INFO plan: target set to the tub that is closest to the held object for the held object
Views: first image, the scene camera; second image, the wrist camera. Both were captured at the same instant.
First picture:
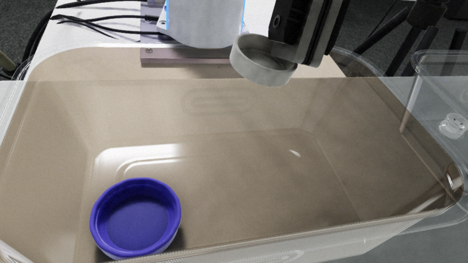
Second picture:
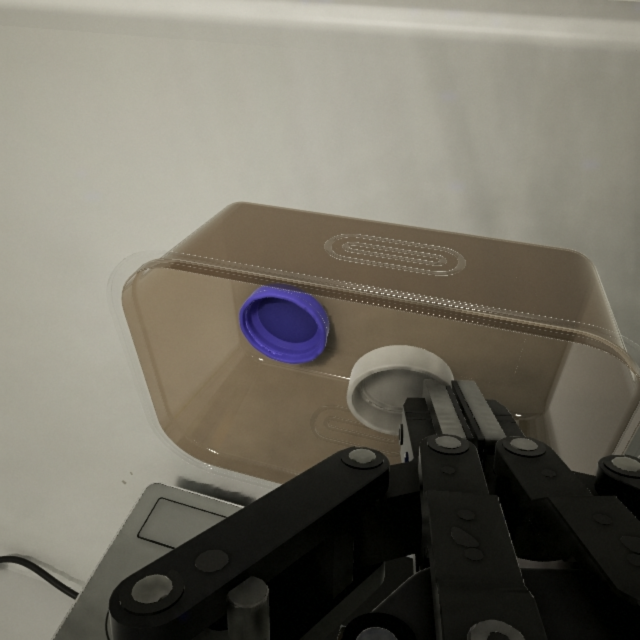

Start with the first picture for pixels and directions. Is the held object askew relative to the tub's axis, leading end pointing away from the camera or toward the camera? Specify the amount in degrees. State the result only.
Toward, 2 deg
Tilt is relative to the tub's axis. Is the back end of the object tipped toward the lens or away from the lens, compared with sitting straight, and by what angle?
Away from the lens, 2°
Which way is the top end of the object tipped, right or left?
It's tipped right.
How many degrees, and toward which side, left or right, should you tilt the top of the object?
9 degrees, left
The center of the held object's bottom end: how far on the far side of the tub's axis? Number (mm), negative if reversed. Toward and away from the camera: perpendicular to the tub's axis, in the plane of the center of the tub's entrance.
+32
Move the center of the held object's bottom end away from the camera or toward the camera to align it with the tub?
Toward
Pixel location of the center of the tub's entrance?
(240, 113)
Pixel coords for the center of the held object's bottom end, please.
(259, 67)
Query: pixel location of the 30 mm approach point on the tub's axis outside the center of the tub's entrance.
(254, 47)
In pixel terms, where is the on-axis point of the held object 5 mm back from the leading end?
(263, 58)
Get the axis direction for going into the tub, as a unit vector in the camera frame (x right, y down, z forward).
[-0.14, 0.70, 0.70]
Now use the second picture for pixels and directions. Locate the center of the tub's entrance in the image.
(351, 421)
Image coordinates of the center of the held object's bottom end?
(401, 380)
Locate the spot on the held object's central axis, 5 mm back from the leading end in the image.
(400, 393)
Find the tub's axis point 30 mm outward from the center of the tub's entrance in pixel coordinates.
(325, 496)
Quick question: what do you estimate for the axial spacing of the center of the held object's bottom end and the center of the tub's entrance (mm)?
3 mm
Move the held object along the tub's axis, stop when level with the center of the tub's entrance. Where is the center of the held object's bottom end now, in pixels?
(403, 373)
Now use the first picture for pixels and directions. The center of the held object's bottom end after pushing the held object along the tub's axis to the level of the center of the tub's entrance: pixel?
(258, 72)
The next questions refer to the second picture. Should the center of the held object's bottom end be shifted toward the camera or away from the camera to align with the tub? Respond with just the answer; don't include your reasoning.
Away
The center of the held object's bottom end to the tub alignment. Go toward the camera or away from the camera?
Away
